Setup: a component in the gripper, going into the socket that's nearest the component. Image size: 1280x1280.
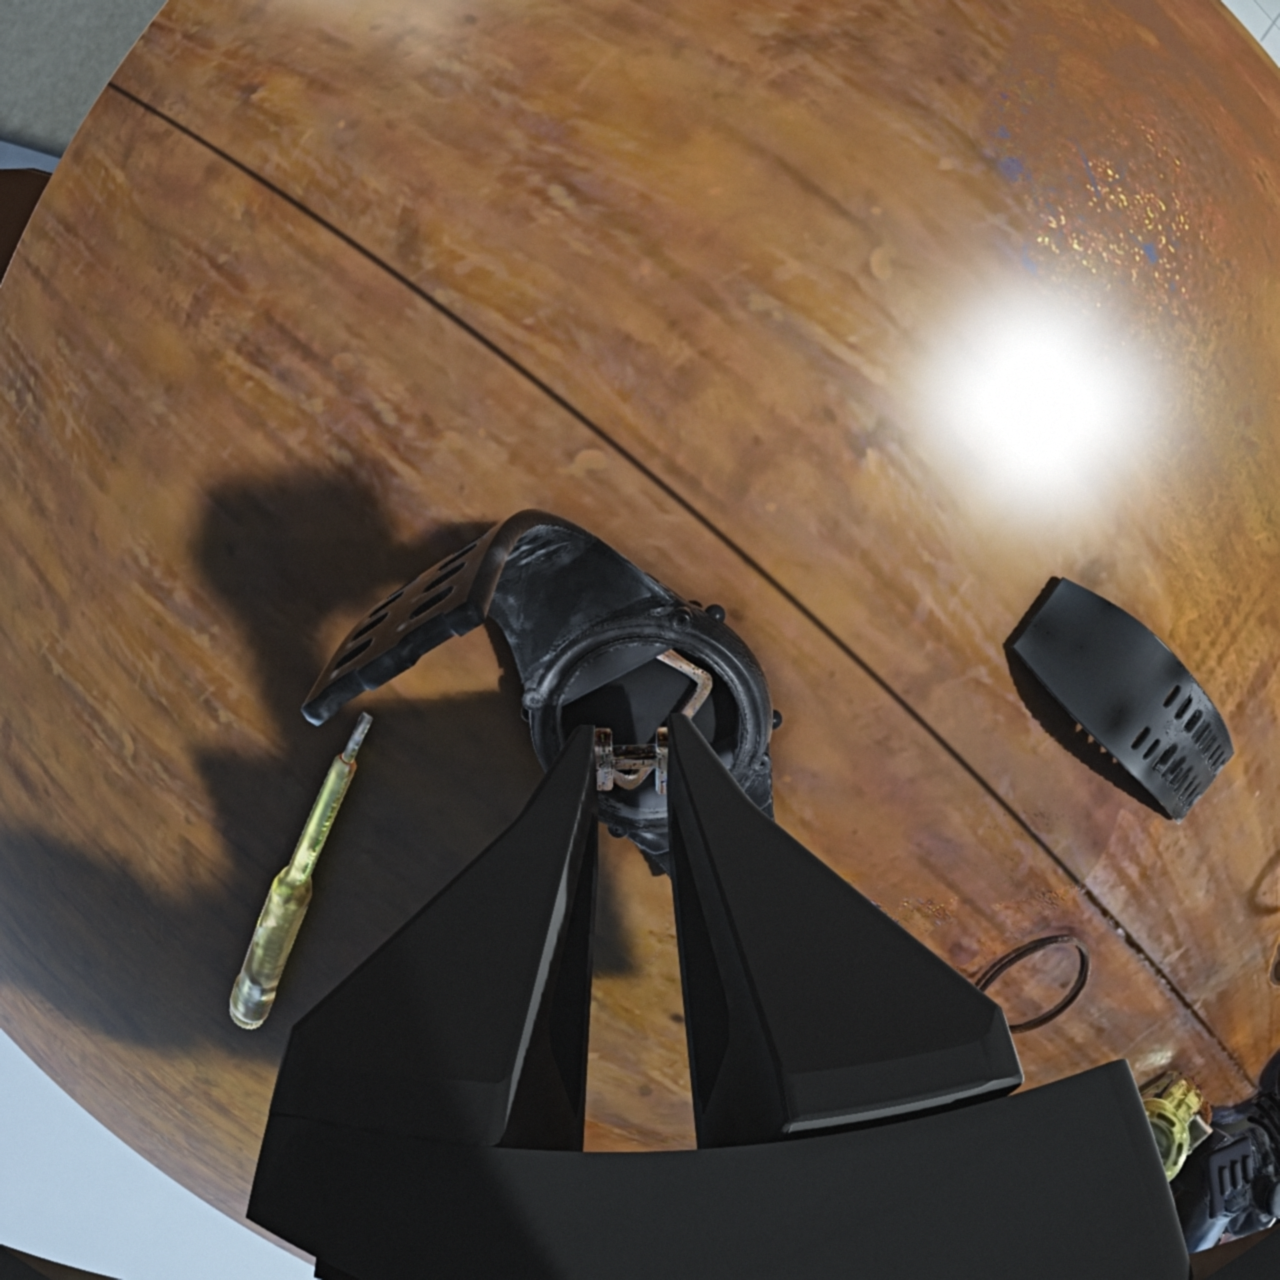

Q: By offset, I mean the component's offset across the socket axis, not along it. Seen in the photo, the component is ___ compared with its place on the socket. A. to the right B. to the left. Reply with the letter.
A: B

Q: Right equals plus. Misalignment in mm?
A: -1.6 mm

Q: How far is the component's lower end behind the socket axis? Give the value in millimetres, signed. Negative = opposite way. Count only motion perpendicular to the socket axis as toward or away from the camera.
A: 0.0

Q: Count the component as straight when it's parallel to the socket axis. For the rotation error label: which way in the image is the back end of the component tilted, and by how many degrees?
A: Right, 9°

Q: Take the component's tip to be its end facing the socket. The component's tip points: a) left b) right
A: a

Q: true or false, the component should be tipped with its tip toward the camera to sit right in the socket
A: false

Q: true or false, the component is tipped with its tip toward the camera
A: true

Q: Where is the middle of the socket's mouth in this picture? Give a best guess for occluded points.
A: [647, 734]

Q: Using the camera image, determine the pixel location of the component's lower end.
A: [634, 754]

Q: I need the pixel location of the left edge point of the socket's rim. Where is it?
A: [554, 715]

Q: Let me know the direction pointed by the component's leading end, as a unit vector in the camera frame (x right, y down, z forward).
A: [-0.01, -0.59, 0.81]

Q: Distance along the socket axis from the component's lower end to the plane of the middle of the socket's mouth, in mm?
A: 9.5 mm

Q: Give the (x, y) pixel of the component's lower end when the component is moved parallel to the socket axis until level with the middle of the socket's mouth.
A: [638, 732]

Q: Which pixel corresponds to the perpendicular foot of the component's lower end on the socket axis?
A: [642, 756]
